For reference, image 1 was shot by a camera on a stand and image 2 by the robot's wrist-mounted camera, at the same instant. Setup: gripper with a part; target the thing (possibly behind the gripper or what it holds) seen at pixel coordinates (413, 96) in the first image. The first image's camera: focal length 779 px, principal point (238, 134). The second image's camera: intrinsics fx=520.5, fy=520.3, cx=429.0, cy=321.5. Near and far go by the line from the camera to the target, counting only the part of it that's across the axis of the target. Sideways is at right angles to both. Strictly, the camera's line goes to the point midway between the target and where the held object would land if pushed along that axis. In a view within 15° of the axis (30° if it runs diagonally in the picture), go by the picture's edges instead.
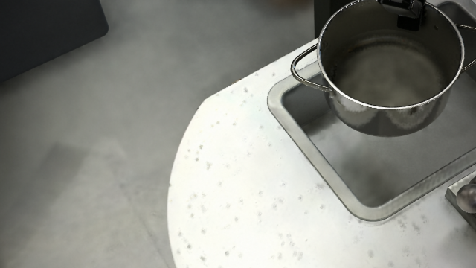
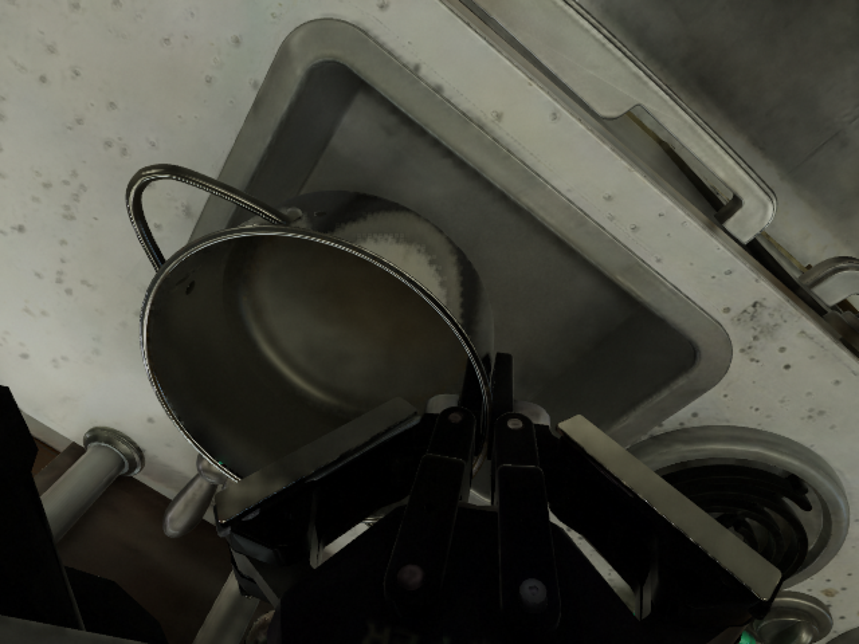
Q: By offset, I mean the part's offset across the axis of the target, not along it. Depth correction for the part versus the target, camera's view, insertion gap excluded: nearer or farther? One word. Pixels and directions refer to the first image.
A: farther

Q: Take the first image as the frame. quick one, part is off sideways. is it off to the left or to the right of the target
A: to the left
